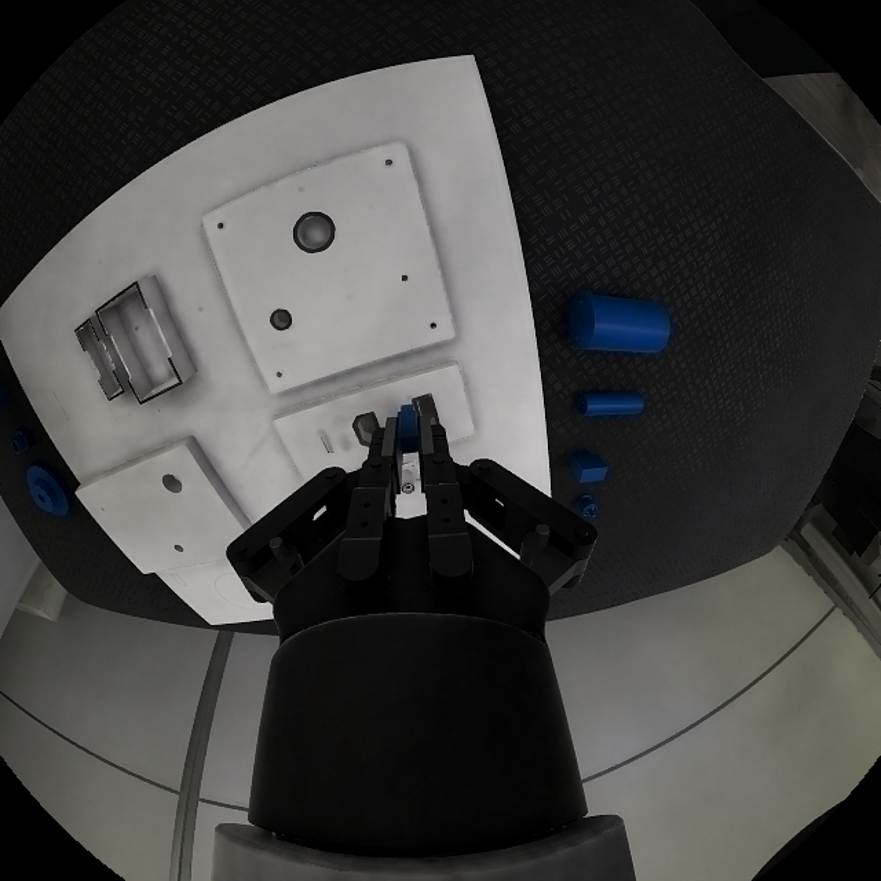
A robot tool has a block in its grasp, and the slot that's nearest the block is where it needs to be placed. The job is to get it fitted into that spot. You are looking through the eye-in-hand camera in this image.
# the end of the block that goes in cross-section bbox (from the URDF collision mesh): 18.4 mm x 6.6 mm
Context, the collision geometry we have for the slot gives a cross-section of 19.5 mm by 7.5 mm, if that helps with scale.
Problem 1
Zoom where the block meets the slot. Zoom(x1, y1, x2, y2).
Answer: zoom(350, 340, 490, 480)
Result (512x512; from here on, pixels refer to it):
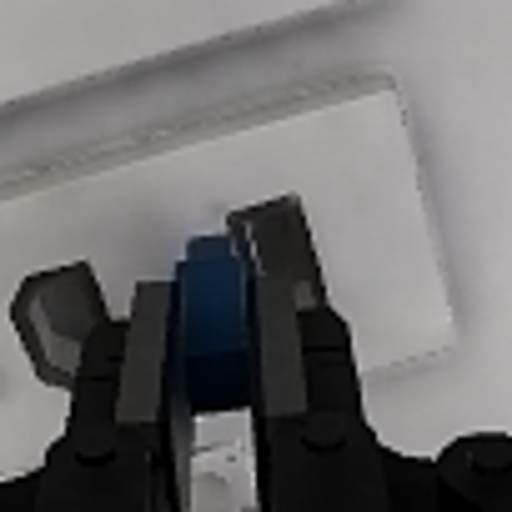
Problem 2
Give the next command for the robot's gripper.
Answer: Tilt the block's tail end 5° to the right, pivoting on its leading end. Roll it 6° anticlockwise, as seen from its tail end. Move the block 10.0 mm to the right and 6.3 mm further from the camera. Then push it straight in.
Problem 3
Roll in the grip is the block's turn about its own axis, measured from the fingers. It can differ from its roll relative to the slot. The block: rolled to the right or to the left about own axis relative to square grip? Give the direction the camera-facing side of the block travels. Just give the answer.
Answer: Left
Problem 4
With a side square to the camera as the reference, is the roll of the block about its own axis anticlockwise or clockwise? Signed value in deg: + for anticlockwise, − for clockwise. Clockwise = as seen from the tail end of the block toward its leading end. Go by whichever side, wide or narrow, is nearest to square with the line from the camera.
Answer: 11
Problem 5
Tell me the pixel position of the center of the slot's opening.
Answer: (281, 267)
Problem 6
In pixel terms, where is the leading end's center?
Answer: (220, 287)
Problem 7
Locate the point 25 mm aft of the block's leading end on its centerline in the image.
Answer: (218, 380)
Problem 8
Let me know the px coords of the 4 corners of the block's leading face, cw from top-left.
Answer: (188, 238), (231, 232), (250, 335), (209, 341)
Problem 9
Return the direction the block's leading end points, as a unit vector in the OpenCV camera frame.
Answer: [-0.06, -0.55, 0.83]
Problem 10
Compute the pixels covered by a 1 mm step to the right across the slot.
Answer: 6.1
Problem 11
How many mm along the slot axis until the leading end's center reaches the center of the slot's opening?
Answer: 14.2 mm
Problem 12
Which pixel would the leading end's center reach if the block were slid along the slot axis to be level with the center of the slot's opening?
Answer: (214, 245)
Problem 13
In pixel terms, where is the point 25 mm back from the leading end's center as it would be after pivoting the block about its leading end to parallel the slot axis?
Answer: (232, 376)
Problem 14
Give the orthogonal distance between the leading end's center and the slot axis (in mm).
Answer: 11.8 mm
